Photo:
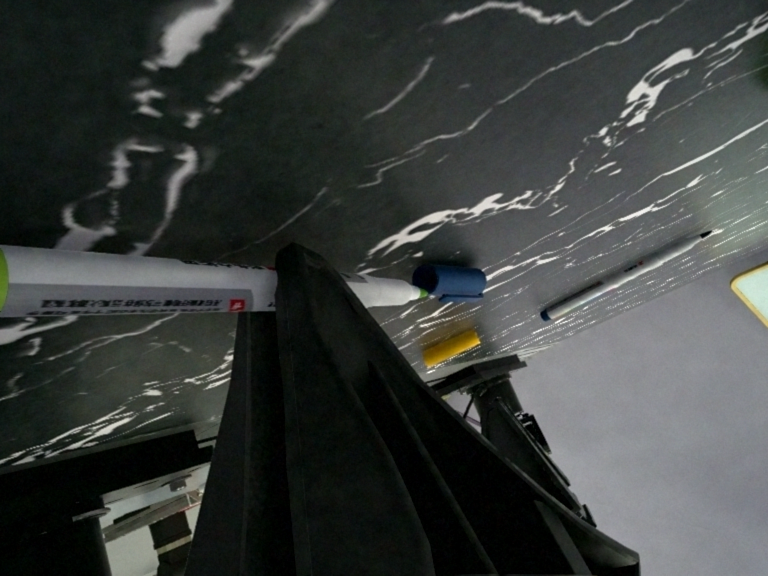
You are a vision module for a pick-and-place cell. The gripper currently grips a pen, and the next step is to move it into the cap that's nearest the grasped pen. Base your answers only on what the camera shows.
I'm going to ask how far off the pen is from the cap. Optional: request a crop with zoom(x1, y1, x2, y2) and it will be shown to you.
zoom(370, 240, 470, 340)
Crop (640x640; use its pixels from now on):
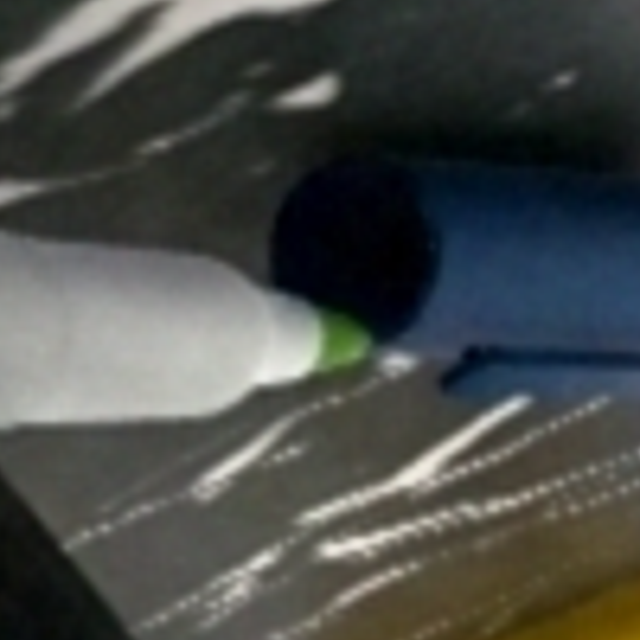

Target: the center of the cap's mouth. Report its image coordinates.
(353, 253)

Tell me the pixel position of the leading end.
(361, 340)

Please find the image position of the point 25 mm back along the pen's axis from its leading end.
(103, 334)

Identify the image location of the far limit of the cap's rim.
(278, 251)

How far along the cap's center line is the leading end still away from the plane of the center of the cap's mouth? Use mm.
2.2 mm

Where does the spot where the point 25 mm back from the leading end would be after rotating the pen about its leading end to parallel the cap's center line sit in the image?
(102, 336)

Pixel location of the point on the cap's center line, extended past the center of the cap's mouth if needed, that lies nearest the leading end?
(332, 252)

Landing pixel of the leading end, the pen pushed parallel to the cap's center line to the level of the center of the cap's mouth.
(381, 340)

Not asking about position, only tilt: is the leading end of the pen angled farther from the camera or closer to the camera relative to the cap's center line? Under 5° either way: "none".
none

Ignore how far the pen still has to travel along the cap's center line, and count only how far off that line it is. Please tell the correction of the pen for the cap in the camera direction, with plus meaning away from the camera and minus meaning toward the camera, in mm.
+2.0 mm

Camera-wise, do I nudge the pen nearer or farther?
farther

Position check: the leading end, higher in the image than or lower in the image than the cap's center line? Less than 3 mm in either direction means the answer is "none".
lower

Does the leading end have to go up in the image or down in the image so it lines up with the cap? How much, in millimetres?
up, 4.7 mm

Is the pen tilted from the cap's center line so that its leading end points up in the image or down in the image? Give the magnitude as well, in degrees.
0°

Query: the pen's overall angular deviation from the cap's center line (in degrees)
0°
